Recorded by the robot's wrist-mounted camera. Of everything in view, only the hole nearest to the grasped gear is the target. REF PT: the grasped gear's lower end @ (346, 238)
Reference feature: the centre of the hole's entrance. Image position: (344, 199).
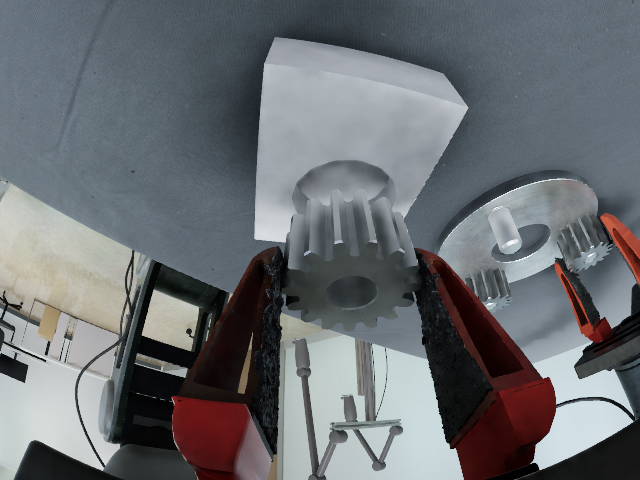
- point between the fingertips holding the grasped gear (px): (347, 264)
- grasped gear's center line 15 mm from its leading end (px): (349, 269)
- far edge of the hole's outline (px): (347, 231)
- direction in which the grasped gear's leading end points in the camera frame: [0.00, -0.66, 0.75]
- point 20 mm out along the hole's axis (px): (347, 239)
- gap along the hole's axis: 2.4 cm
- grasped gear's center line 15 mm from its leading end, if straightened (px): (349, 276)
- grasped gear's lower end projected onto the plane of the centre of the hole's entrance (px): (343, 190)

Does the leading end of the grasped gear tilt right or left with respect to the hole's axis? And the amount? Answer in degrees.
left, 1°

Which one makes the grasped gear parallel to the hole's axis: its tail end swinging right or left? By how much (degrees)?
left, 1°

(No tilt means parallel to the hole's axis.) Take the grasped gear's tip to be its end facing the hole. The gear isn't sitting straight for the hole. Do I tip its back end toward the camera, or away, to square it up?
Away

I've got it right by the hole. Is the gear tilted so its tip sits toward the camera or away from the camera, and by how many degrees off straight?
Tip away from the camera, 14°

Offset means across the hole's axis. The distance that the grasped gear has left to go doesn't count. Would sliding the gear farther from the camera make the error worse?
No
